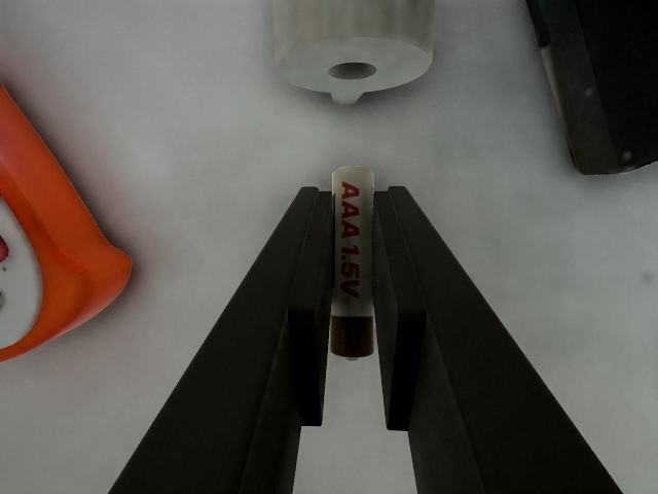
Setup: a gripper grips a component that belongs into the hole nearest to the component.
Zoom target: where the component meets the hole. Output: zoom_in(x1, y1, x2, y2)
zoom_in(220, 0, 570, 350)
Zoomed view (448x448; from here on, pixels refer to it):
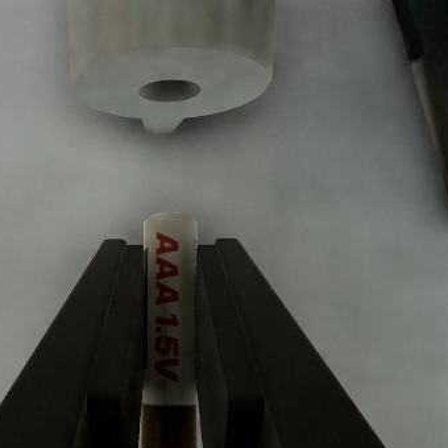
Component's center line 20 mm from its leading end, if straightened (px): (169, 322)

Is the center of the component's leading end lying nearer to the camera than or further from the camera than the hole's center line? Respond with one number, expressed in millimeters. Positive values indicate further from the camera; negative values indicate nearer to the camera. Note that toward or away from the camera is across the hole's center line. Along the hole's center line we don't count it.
0.5

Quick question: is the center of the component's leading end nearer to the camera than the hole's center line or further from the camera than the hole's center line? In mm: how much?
0.5 mm further
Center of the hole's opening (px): (169, 91)
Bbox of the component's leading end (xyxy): [143, 210, 196, 230]
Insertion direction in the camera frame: [-0.01, -0.98, -0.20]
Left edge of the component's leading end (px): (143, 221)

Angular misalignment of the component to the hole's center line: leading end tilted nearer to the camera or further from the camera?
Further
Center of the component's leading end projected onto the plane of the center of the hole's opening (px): (170, 92)

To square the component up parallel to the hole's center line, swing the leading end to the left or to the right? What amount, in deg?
0 degrees
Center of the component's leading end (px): (170, 221)
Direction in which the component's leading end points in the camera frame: [0.01, -0.99, 0.13]
